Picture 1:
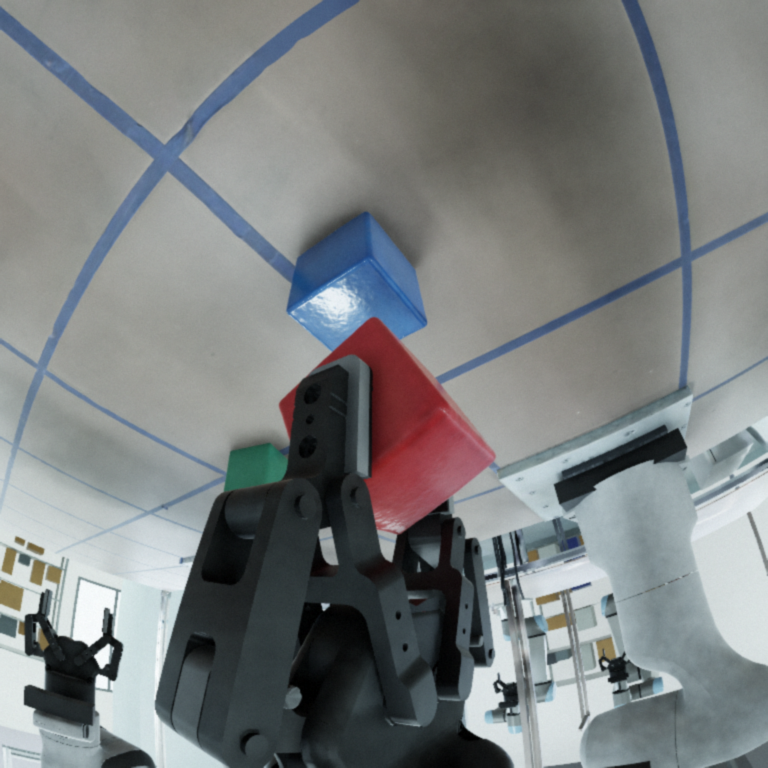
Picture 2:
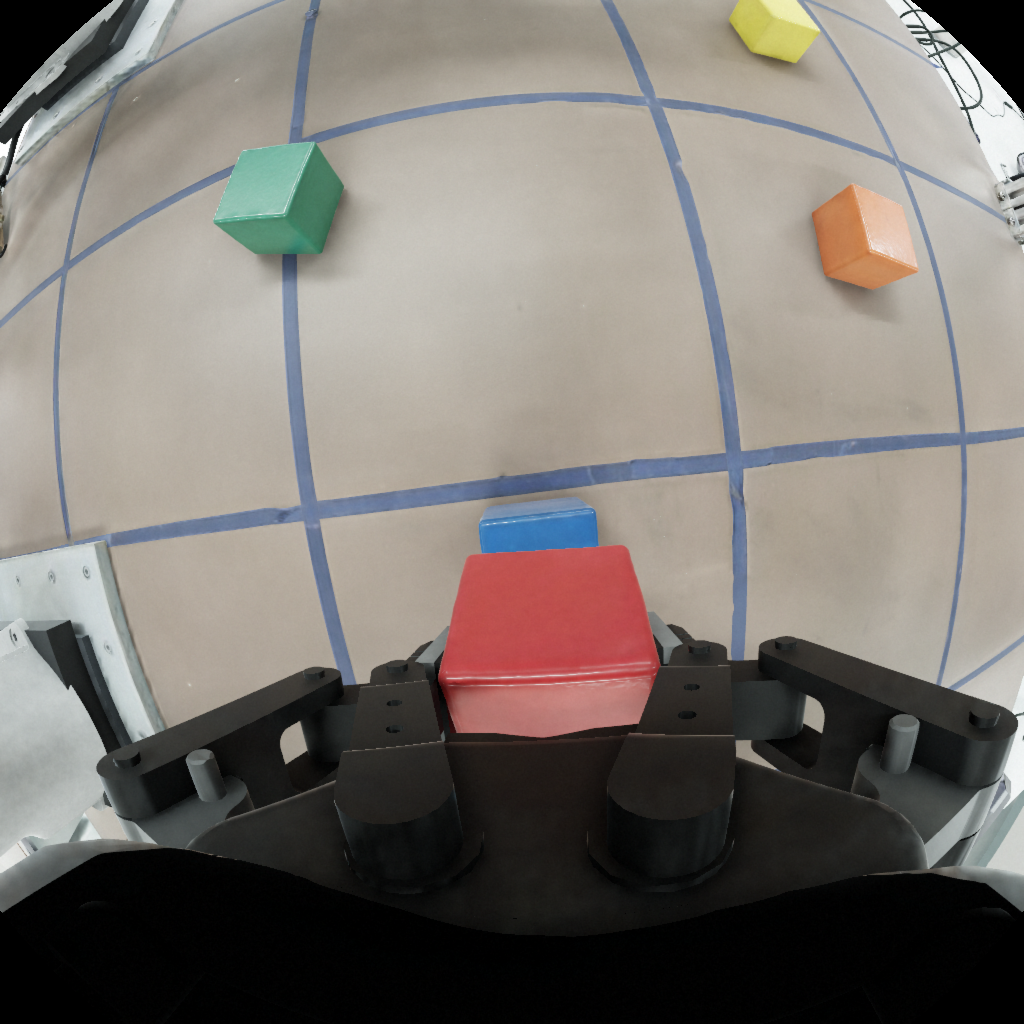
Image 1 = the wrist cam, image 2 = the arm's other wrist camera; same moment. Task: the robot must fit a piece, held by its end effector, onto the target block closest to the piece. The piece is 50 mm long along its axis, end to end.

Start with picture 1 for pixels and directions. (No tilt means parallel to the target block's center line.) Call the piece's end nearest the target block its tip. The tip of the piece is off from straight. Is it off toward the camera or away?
away
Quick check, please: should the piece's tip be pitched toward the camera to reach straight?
Yes
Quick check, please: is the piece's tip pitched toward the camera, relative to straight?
No
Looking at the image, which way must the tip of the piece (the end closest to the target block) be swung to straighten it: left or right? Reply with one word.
right
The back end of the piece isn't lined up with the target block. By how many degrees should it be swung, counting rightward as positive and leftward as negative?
-20°
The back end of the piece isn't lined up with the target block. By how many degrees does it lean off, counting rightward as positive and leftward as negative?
+20°
